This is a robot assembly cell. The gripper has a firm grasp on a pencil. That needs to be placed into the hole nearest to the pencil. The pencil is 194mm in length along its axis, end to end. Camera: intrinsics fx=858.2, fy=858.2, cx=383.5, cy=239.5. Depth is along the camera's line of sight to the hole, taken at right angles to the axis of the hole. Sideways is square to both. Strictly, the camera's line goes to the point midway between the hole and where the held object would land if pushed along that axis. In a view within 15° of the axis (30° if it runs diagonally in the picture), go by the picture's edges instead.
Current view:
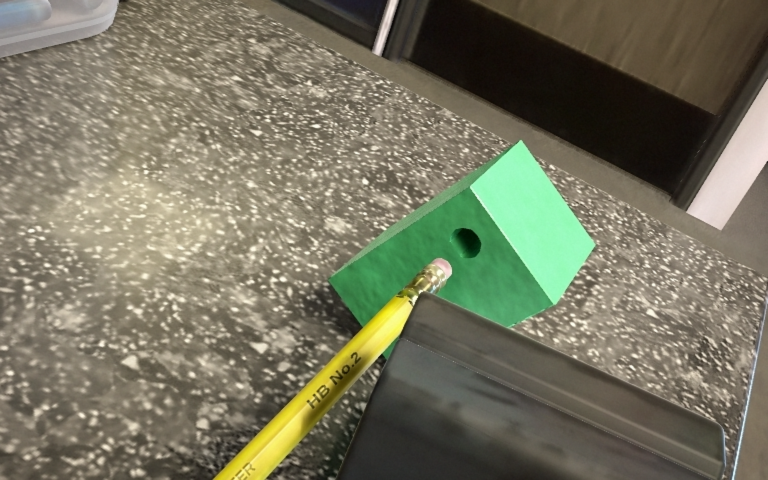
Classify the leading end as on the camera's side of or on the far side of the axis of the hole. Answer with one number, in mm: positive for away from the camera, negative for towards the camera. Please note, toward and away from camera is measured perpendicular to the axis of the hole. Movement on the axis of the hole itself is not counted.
-0.5

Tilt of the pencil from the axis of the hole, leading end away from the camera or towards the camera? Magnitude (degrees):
Towards, 9 degrees

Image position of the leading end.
(443, 266)

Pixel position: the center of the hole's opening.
(465, 243)

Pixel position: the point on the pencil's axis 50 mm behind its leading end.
(337, 377)

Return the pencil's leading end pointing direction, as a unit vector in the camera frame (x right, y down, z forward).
[0.54, -0.49, 0.68]

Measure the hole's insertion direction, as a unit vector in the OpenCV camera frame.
[0.46, -0.40, 0.79]

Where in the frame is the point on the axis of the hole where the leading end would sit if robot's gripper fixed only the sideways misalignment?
(441, 267)

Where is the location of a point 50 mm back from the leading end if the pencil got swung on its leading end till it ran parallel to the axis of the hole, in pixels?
(352, 360)

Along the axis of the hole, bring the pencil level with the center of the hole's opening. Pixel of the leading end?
(466, 242)
